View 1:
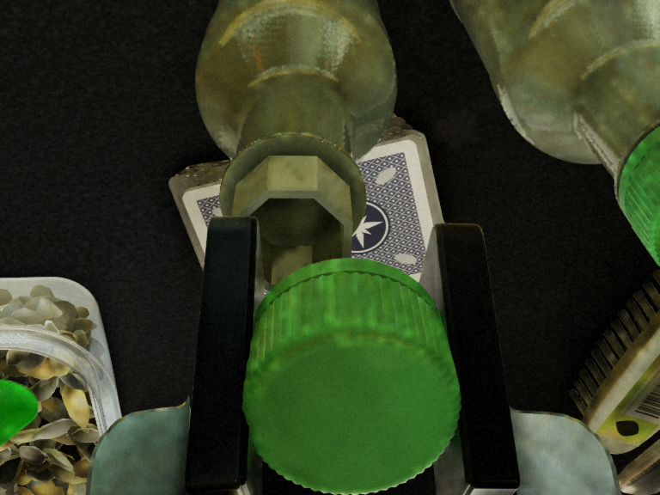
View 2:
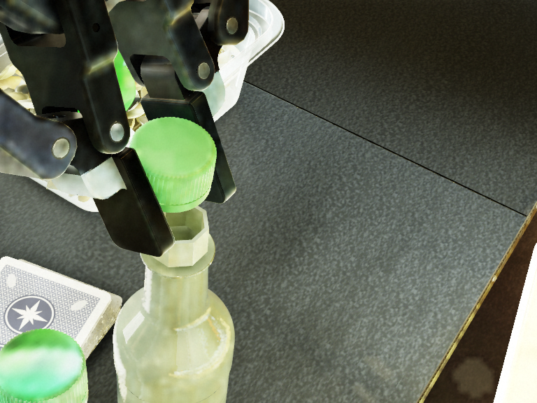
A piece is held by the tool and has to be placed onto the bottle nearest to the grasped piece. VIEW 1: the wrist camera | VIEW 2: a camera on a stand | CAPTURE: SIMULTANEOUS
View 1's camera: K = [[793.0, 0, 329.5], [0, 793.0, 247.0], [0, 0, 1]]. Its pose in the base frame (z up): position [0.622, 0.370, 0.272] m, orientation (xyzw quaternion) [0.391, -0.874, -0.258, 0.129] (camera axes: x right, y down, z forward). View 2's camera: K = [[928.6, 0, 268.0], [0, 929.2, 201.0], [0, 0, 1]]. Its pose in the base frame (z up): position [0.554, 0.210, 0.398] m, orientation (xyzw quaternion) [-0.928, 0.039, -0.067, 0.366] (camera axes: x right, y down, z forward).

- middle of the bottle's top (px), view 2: x=178, y=221
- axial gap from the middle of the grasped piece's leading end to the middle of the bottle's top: 27.1 mm
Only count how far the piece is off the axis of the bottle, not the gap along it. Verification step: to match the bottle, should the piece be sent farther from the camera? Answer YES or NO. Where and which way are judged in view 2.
YES
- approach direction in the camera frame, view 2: [-0.09, 0.68, 0.72]
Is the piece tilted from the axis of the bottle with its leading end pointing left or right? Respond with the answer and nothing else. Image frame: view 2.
left
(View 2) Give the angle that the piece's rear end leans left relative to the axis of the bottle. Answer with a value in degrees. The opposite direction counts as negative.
-4
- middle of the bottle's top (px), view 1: x=291, y=243
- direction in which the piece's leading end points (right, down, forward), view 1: [-0.03, -0.47, 0.88]
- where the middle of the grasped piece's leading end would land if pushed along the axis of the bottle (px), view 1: x=339, y=233
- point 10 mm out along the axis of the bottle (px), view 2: x=179, y=200
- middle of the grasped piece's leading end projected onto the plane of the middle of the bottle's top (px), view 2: x=167, y=237
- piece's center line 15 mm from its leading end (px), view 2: x=173, y=147
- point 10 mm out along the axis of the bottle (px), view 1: x=290, y=278
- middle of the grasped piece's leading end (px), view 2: x=169, y=180
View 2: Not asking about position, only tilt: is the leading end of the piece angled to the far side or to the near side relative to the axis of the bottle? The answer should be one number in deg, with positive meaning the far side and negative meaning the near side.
3
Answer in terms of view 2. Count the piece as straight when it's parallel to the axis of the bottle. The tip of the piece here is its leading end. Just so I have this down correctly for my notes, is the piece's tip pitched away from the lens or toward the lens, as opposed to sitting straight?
Away
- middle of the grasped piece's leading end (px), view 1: x=346, y=342
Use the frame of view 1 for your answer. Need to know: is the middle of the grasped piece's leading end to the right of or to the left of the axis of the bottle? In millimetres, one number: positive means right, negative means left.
8.0
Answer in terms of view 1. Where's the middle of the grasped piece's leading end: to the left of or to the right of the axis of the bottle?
right
